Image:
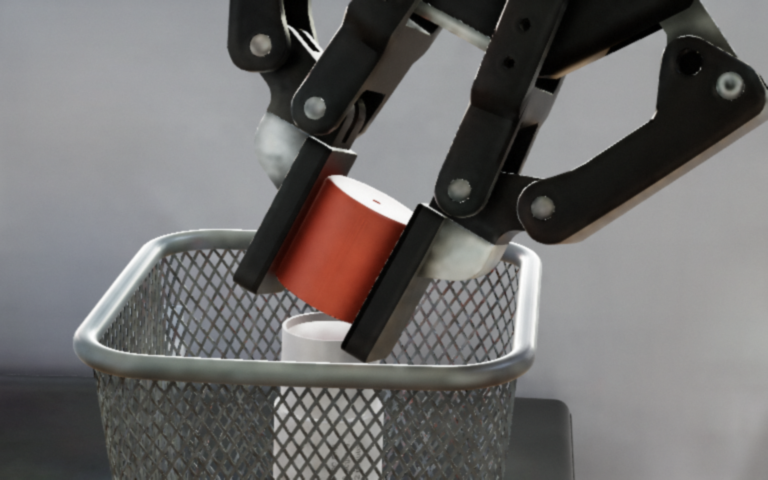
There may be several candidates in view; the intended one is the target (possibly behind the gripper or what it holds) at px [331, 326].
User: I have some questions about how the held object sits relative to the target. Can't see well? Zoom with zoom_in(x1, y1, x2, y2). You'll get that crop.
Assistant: zoom_in(200, 170, 450, 420)
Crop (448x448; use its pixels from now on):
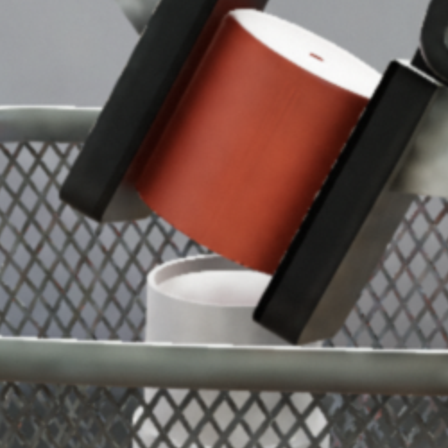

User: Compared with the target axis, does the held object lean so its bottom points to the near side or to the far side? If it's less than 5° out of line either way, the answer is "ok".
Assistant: ok

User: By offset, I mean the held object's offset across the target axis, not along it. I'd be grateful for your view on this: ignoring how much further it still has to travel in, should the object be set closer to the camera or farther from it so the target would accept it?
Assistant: farther

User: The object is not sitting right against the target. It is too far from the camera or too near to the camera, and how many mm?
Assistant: Too near to the camera, by 2.4 mm.

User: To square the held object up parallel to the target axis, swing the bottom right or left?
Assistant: right
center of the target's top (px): (235,279)
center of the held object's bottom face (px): (225,228)
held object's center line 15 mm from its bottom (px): (278,129)
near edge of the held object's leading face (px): (225,258)
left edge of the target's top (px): (146,277)
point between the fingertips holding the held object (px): (197,267)
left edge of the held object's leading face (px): (133,183)
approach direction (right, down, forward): [-0.03, 0.97, 0.26]
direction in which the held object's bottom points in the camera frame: [-0.46, 0.86, 0.21]
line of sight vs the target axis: 73°
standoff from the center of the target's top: 7.6 mm
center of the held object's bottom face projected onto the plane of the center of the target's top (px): (224,284)
